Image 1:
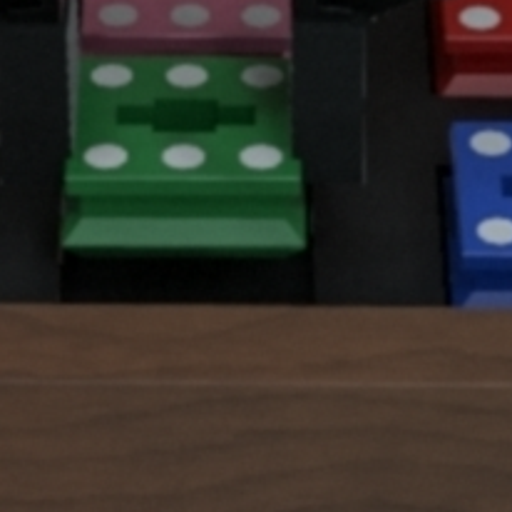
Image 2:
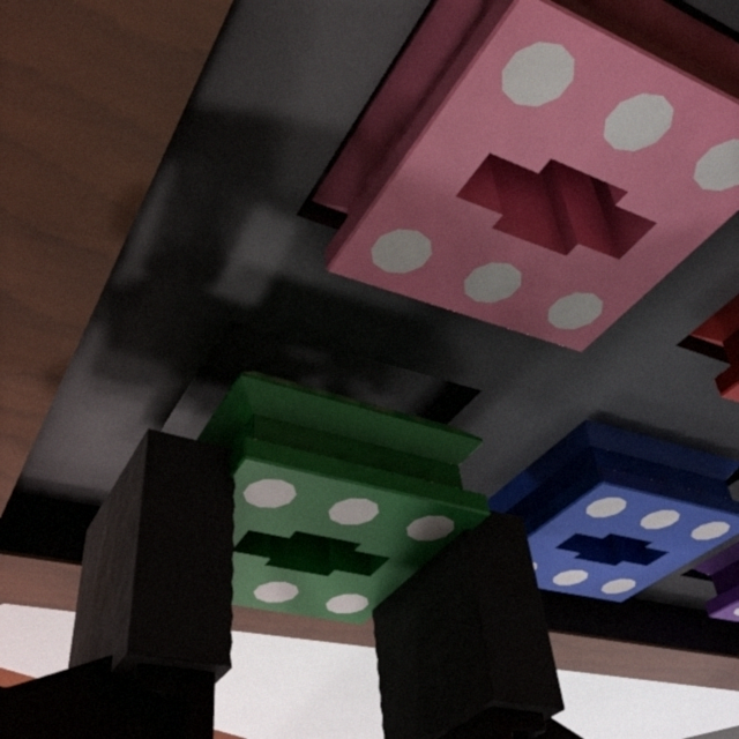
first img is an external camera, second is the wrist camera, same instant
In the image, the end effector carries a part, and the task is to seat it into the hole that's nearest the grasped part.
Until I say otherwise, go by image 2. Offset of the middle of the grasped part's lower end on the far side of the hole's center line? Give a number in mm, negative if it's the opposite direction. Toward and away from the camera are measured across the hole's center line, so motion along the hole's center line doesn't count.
-1

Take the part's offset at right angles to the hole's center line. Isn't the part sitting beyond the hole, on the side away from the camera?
No

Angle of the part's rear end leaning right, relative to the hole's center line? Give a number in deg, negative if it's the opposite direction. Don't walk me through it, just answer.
0

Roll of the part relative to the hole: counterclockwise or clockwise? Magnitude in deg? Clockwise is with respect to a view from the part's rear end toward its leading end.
1° clockwise

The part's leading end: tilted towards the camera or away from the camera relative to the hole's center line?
Away

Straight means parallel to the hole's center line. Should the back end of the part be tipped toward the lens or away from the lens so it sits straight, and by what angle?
Away from the lens, 3°

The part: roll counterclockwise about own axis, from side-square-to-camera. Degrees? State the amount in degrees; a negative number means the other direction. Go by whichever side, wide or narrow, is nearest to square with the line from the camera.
-28

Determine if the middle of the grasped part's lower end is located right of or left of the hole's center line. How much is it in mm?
0 mm

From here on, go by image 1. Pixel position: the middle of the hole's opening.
(186,236)

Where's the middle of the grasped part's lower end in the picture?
(186,201)

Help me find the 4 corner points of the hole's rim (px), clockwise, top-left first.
(63,161), (312,163), (316,314), (54,312)

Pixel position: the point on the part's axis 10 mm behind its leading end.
(185,123)

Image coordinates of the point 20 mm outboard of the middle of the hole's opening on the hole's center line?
(187,85)

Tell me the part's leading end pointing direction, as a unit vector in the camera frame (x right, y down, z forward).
[0.01, 0.83, 0.56]

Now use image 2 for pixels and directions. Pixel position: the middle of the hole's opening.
(302,432)

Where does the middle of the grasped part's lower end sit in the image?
(307,460)

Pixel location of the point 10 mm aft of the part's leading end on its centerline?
(312,545)

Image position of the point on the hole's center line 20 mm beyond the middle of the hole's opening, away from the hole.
(310,608)

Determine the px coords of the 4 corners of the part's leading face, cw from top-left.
(245,358), (468,421), (353,537), (154,497)

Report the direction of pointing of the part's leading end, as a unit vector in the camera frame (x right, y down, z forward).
[-0.09, -0.76, 0.64]

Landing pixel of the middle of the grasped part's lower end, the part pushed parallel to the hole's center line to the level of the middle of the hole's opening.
(305,427)

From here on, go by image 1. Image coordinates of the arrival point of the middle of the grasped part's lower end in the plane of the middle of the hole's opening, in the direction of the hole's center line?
(186,231)

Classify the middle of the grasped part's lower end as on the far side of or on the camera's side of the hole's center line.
Far side

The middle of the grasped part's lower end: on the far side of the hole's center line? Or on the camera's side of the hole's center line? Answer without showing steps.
Far side

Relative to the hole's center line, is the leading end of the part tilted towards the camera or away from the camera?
Towards

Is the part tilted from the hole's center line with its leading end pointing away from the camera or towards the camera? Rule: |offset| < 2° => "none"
Towards
